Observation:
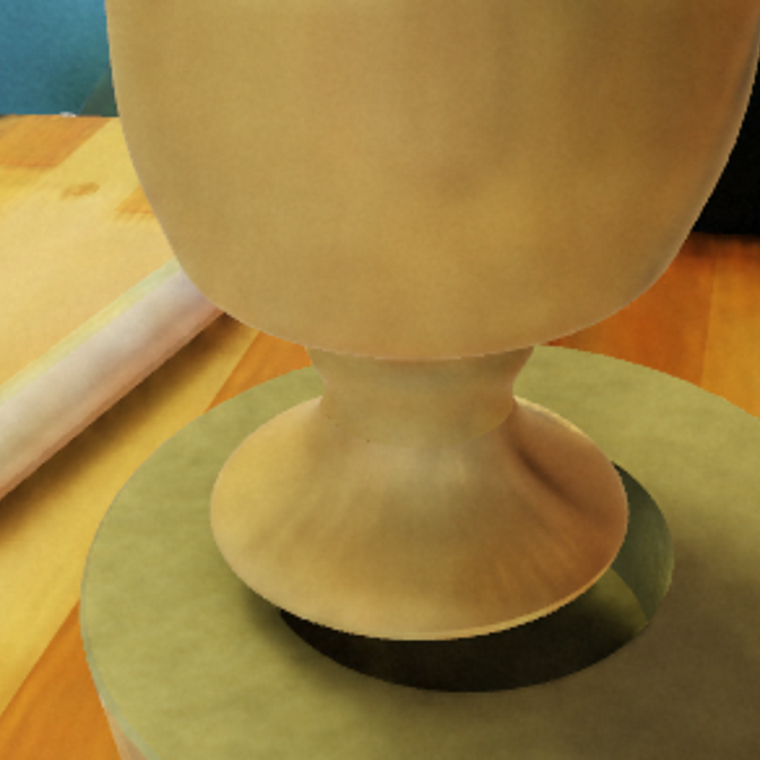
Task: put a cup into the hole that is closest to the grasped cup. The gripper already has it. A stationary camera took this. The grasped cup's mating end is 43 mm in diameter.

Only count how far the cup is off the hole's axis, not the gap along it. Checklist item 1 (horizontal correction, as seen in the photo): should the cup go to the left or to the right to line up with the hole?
Right
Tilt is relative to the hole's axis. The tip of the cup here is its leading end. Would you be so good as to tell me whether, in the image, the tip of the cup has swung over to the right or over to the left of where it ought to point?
It has swung 2° over to the left.
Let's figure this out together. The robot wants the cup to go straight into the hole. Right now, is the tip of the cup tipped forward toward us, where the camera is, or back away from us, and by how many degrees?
Forward toward us, 3 degrees.
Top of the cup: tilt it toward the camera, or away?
Toward
